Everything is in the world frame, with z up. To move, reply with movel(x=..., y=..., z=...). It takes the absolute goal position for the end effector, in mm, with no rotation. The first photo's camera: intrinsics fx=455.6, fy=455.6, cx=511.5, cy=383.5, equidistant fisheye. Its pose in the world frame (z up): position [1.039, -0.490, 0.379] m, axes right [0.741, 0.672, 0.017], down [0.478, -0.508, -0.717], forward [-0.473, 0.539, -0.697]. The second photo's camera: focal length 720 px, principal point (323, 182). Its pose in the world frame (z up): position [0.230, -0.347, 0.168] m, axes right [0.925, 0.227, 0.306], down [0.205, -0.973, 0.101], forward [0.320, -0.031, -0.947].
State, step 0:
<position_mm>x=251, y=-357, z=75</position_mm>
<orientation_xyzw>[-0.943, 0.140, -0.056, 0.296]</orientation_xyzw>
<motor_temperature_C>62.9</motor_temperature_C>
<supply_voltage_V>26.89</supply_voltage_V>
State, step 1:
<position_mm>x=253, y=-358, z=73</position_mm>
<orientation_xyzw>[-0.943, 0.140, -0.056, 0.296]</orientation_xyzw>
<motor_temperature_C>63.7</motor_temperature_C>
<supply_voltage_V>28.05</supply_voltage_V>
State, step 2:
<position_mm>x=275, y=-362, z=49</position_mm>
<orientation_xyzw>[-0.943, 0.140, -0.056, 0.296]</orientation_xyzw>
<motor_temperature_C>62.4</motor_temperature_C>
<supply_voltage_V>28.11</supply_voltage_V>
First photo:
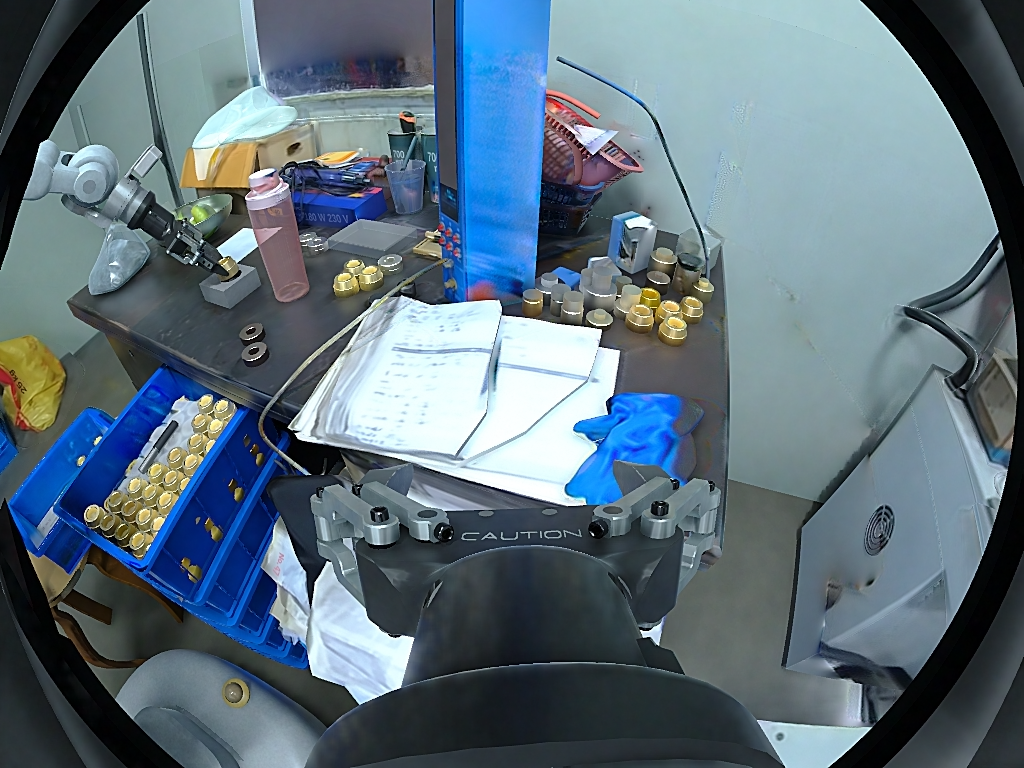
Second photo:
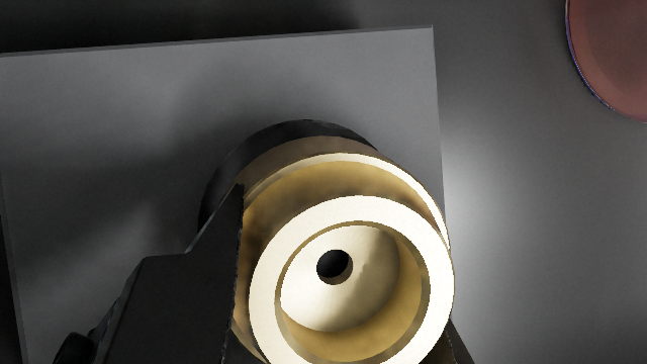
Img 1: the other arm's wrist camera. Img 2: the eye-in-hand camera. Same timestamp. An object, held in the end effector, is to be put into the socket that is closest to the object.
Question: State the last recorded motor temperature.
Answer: 62.4 C

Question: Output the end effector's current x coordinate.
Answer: 275 mm
